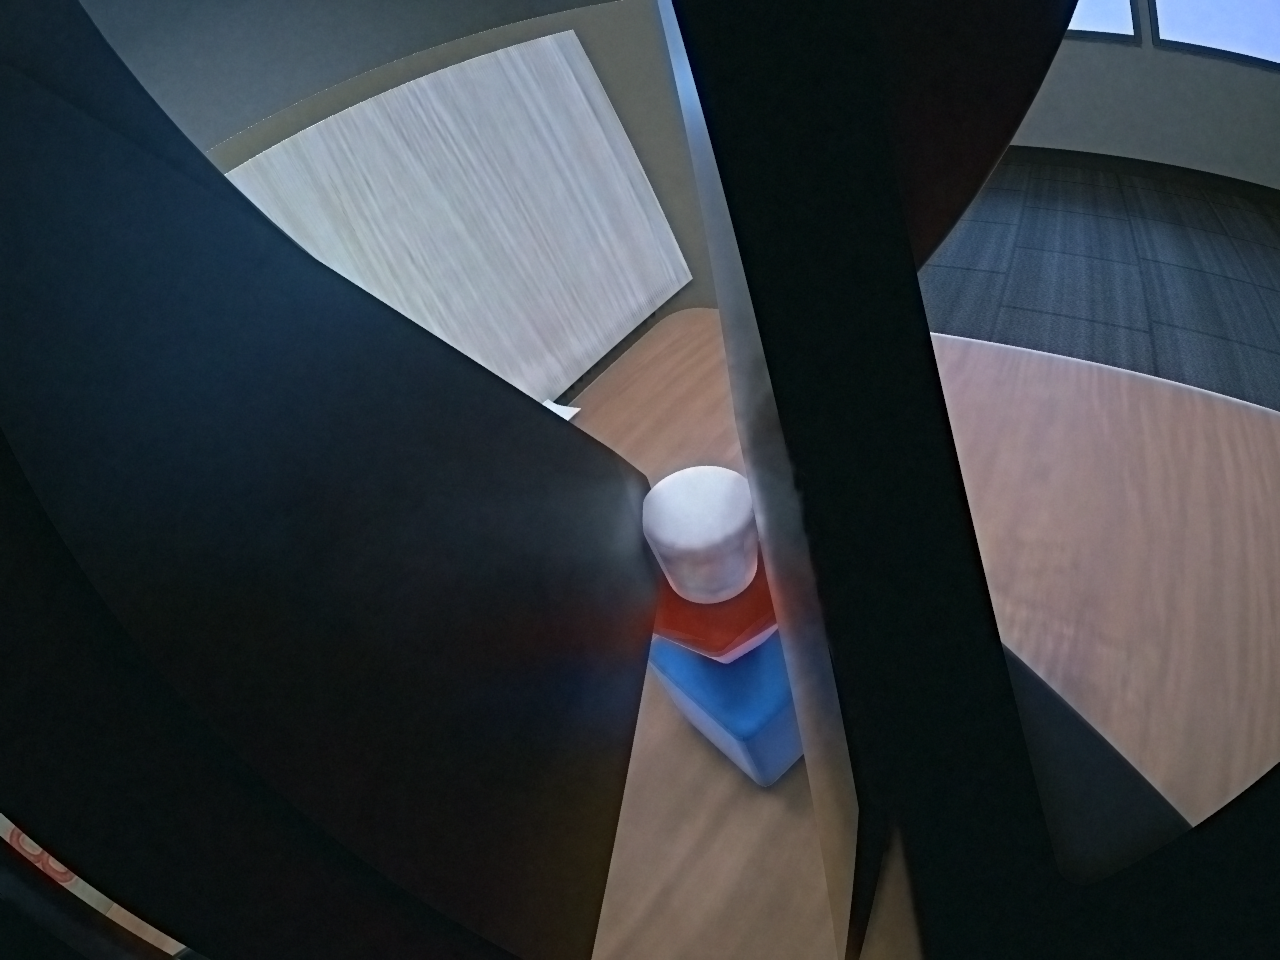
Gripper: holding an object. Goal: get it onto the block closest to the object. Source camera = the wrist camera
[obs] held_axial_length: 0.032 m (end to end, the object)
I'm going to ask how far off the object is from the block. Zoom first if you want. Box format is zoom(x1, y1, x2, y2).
zoom(510, 370, 910, 770)
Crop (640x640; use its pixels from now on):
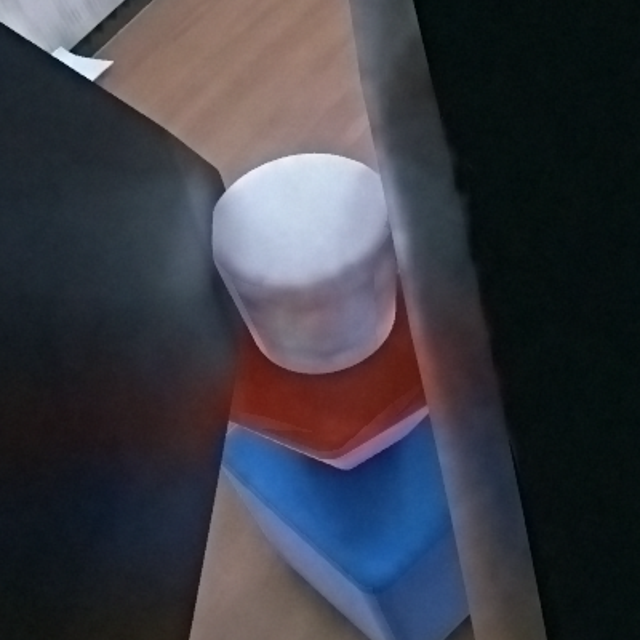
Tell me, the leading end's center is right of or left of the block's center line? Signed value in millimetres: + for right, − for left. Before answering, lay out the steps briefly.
Leading end at (346,412), block at (381,424)
Gap along the axis ≈ 1.2 mm
Pushed straight on, it lands at (348,418)
Its miss has a component of 29.2 px left
Scale that way ≈ 8.82 px/mm
Offset = 29.2 / 8.82 = 3.3 mm
So: -3.3
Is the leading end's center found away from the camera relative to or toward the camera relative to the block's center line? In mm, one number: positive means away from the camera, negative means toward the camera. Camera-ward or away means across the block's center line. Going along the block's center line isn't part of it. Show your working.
Leading end at (346,412), block at (381,424)
Gap along the axis ≈ 1.2 mm
Pushed straight on, it lands at (348,418)
Its miss has a component of 17.2 px away from the camera
Scale that way ≈ 7.26 px/mm
Offset = 17.2 / 7.26 = 2.4 mm
So: 2.4
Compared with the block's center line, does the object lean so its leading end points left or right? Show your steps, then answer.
Leading end at (346,412)
30 mm back along its center line: (302,229)
If it were straight, that would be at (278,236)
The difference has a component of 25.0 px right
At about 11.15 px/mm, that's 25.0 / 11.15 = 2.2 mm
Its upper end leans asin(2.2 / 30) = 4° that way, so its leading end points left
So: Left
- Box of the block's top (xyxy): [205, 283, 564, 597]
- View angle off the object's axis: 34°
